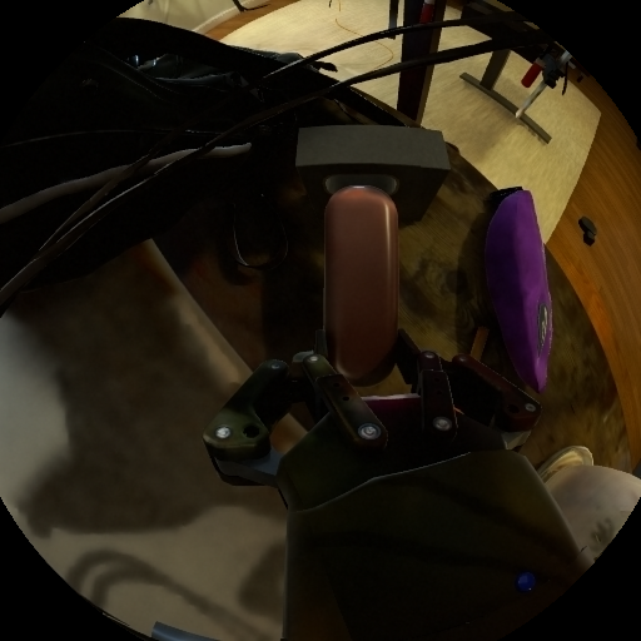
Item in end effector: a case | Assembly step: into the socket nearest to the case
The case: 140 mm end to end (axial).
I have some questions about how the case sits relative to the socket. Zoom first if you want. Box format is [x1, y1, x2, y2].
[230, 30, 570, 370]
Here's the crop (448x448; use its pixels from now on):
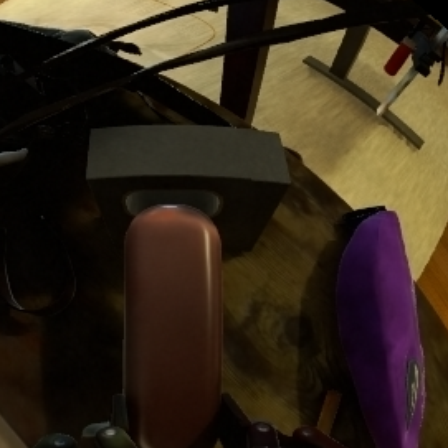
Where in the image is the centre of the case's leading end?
(171, 208)
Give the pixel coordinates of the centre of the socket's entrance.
(172, 204)
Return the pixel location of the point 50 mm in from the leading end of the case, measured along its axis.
(173, 297)
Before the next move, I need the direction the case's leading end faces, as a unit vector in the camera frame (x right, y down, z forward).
[0.01, -1.00, -0.10]
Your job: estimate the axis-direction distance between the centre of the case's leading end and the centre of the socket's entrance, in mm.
11 mm
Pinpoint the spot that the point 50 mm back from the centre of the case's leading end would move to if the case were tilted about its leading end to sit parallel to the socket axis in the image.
(172, 295)
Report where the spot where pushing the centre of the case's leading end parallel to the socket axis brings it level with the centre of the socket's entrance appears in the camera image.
(171, 192)
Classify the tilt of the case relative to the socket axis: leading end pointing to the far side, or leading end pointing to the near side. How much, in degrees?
near side, 6°
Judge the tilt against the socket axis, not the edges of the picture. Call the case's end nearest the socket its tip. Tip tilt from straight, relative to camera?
6° toward the camera.
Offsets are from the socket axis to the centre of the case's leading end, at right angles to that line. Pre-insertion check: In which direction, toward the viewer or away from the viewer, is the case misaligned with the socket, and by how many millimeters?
Toward the viewer, 14 mm
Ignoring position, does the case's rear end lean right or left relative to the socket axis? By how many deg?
0°
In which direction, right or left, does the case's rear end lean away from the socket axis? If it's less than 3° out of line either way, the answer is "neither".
neither
